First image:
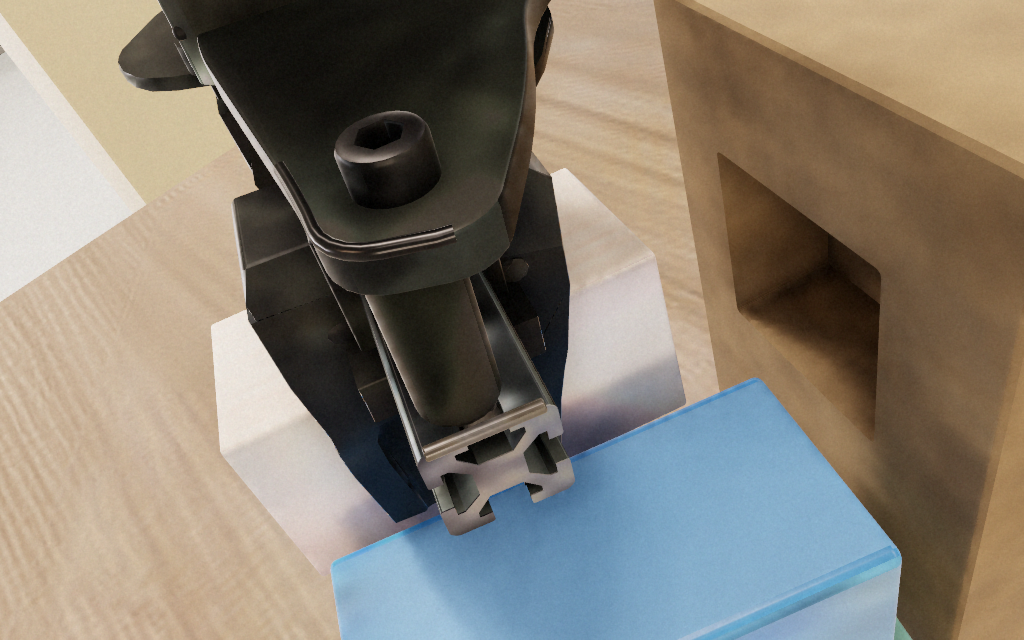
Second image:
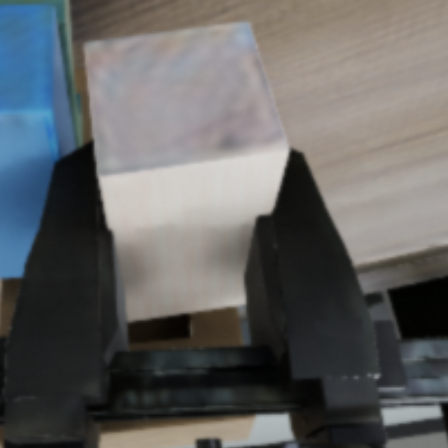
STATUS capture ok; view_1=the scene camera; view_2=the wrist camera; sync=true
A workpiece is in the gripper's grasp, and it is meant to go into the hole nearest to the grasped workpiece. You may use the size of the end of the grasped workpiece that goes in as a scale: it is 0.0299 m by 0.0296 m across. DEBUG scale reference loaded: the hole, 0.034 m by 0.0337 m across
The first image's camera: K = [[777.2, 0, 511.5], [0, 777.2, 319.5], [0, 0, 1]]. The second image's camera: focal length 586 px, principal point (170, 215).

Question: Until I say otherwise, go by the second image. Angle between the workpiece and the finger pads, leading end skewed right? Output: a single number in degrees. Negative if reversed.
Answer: 2

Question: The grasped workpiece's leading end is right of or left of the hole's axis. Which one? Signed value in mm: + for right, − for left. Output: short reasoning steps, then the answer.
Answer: Leading end at (178, 258), hole at (125, 286)
Gap along the axis ≈ 19.1 mm
Pushed straight in, it lands at (180, 291)
Its miss has a component of 52.9 px right
Scale that way ≈ 3.6 px/mm
Offset = 52.9 / 3.6 = 14.7 mm
Answer: 14.7

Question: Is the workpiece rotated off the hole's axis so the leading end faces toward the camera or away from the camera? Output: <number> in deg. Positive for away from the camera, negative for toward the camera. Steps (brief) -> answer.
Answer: If it were straight, the workpiece would be seen about 28° from end-on
It's seen about 27° from end-on
Its back end leans 28 - 27 = 1° toward the camera, so its leading end points away from the camera
Answer: 1

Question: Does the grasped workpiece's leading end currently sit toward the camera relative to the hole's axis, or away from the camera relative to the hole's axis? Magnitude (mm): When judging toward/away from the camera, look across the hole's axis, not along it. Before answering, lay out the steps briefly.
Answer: The second image: leading end at (178, 258), hole at (125, 286)
The first image: leading end at (625, 283), hole at (794, 295)
Let g be the gap along the axis, d the offset away from the second image's camera, and s the offset to the right in the second image
s ≈ 14.7 mm
In the second image it looks 3.4 mm out along the axis: 0.44 g + 0.89 d - 0.09 s = 3.4
In the first image it looks 20.4 mm out along the axis: 0.92 g + 0.29 d + 0.27 s = 20.4
Solving: g = 19.2 mm, d = -4.2 mm
Answer: Toward, 4.2 mm

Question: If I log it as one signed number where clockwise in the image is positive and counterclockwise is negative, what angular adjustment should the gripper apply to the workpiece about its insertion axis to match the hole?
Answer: 3°

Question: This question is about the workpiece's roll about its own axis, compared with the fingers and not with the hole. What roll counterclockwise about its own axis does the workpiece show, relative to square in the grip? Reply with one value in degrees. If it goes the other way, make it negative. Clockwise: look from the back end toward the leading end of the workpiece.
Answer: 6

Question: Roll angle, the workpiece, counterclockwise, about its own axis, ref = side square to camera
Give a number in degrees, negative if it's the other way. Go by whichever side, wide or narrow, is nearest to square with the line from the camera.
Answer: 6

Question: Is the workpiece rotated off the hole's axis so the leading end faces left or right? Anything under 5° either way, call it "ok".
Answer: ok

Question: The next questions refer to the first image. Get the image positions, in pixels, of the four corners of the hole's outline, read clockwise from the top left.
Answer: (716, 150), (881, 271), (873, 444), (737, 311)

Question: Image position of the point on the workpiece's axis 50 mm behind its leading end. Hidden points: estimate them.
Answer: (326, 427)

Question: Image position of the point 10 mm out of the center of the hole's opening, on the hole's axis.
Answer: (734, 326)

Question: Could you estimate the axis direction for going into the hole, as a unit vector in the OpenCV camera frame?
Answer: [0.89, -0.45, 0.08]

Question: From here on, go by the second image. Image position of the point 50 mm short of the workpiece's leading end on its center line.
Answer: (171, 132)

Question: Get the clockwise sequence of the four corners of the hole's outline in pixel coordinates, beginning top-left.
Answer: (65, 240), (180, 228), (193, 337), (65, 351)

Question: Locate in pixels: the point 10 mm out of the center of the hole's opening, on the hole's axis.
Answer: (121, 270)

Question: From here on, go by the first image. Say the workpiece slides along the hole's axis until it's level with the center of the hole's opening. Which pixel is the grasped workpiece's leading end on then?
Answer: (733, 228)
